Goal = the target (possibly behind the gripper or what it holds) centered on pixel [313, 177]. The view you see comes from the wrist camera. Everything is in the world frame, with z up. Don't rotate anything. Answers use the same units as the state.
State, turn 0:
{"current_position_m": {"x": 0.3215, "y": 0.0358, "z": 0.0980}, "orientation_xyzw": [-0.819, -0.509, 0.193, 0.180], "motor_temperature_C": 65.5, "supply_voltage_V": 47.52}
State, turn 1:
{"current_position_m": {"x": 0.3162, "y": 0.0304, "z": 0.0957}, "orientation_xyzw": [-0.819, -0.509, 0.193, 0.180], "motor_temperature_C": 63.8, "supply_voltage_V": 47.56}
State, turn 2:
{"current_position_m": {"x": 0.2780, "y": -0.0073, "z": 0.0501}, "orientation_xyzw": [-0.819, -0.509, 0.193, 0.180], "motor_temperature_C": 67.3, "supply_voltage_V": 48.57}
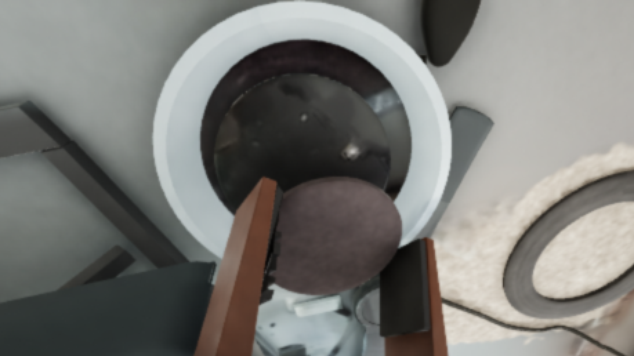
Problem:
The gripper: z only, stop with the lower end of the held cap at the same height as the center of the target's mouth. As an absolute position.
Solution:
{"x": 0.2780, "y": -0.0073, "z": 0.0358}
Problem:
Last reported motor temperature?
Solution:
67.3 C
